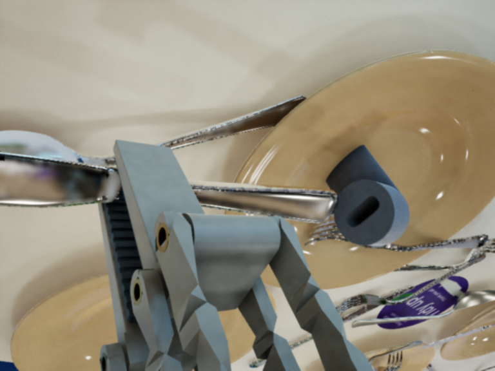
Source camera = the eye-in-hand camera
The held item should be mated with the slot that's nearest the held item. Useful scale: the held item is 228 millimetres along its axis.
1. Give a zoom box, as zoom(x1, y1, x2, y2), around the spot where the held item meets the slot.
zoom(220, 120, 410, 310)
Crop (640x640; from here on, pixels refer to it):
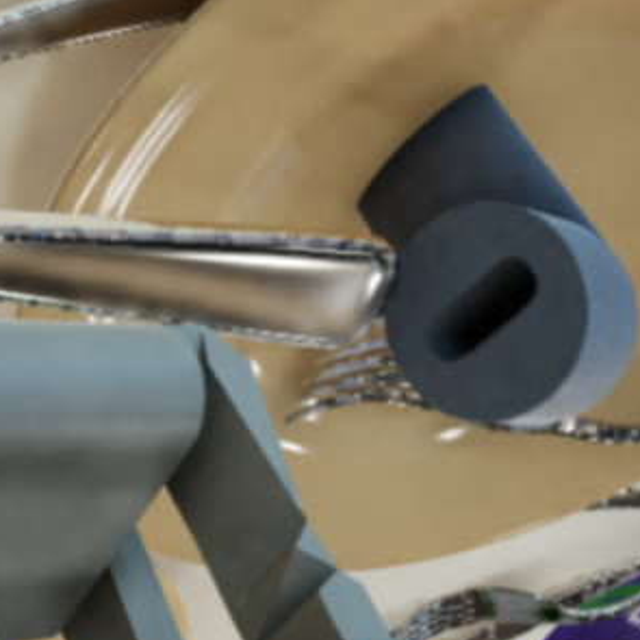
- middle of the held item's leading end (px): [385, 295]
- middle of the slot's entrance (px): [480, 311]
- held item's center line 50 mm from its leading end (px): [122, 268]
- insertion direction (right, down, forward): [0.69, 0.12, 0.72]
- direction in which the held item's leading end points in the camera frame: [0.82, 0.11, 0.56]
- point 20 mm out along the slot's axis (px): [421, 302]
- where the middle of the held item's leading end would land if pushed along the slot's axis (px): [471, 308]
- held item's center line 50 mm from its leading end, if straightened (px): [179, 264]

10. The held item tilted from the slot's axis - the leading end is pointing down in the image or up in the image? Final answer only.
up

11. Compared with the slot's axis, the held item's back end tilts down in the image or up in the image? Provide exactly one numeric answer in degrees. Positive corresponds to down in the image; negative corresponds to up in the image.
2

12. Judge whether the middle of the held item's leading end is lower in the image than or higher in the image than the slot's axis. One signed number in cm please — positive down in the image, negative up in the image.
-0.01

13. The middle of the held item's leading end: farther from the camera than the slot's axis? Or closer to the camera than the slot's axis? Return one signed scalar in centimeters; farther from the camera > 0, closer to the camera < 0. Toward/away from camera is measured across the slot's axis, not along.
0.17

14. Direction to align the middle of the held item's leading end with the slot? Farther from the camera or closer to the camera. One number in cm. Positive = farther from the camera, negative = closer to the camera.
-0.17

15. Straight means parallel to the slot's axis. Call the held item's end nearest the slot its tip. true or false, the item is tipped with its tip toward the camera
true

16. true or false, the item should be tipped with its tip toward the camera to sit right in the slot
false
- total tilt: 12°
